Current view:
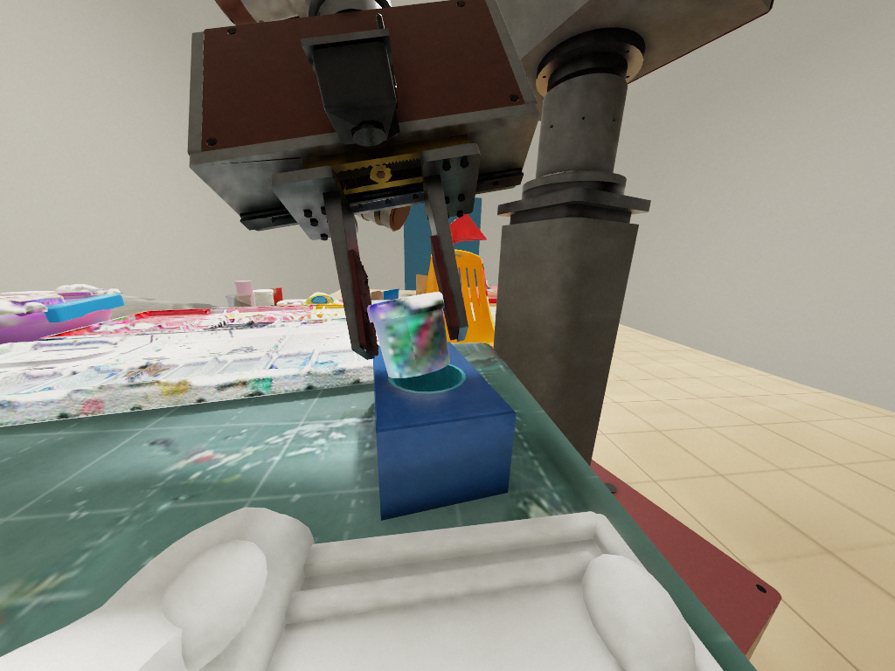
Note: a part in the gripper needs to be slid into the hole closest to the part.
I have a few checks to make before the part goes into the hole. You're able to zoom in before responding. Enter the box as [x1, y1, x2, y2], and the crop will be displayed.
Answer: [330, 240, 490, 400]
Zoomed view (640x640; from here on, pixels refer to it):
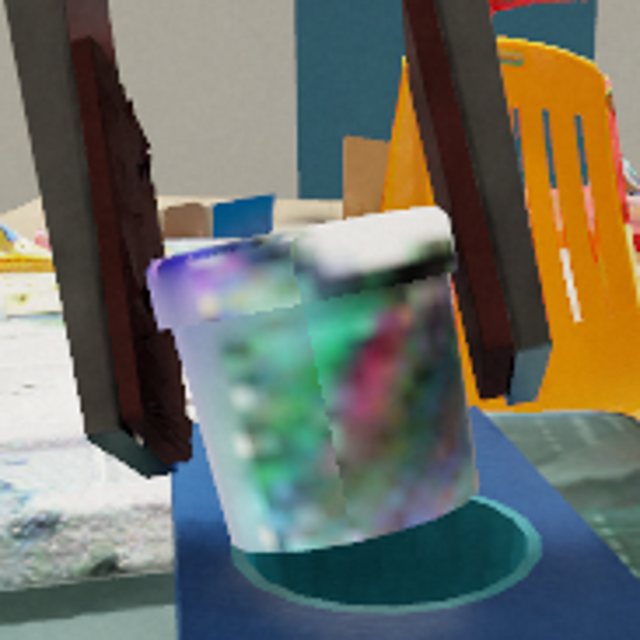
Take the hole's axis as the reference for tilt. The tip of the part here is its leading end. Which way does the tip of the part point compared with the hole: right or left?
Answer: Right
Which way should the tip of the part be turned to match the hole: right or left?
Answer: Left
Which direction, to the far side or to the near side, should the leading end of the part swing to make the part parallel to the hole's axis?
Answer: Far side
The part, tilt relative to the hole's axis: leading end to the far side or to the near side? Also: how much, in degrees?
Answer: Near side, 10°
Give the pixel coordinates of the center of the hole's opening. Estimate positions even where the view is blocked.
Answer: (387, 539)
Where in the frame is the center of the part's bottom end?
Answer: (356, 510)
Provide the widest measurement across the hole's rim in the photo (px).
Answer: 283 px
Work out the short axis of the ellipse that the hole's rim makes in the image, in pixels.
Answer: 119 px
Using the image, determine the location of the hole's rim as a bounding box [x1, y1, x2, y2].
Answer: [244, 487, 527, 606]
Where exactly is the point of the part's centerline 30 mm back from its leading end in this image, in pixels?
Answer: (300, 243)
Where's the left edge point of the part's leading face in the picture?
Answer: (230, 537)
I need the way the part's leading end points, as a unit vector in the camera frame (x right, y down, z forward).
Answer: [0.19, 0.97, 0.12]
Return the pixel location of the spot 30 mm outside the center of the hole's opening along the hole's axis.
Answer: (388, 277)
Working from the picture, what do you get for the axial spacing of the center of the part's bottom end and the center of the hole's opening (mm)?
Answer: 3.8 mm
